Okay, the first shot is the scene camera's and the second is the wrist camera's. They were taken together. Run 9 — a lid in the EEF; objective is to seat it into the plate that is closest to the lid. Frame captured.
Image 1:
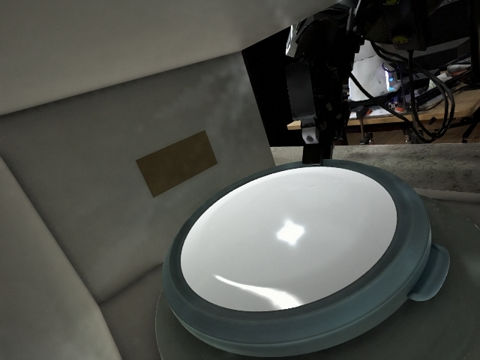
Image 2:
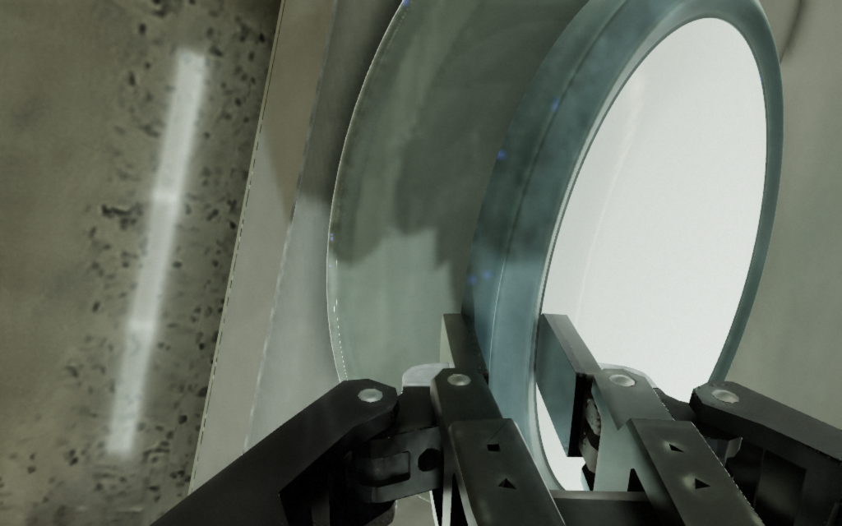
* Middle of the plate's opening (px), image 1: (301, 251)
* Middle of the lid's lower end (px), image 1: (286, 231)
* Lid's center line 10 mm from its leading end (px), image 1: (283, 222)
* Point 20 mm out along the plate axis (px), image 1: (295, 232)
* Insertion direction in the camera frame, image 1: [0.32, 0.89, 0.32]
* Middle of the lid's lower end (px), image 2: (644, 253)
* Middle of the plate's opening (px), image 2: (606, 218)
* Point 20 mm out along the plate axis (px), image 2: (649, 230)
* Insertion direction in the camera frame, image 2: [-0.63, -0.28, 0.72]
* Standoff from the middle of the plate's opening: 20.2 mm
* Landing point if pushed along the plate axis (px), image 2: (602, 241)
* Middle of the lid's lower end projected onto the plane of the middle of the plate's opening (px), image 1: (291, 249)
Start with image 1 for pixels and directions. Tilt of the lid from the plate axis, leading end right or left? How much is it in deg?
1 degree right
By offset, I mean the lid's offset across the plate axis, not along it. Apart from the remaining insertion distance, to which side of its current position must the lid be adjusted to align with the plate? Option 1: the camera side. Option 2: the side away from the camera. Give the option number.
1
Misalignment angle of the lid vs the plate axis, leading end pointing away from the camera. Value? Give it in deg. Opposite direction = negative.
+6
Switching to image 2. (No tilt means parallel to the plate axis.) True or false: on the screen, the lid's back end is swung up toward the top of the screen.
True
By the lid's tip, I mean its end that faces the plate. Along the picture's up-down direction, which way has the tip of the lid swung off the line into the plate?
Downward
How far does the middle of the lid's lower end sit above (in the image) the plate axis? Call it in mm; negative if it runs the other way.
-9.4
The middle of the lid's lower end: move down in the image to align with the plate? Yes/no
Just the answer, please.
No
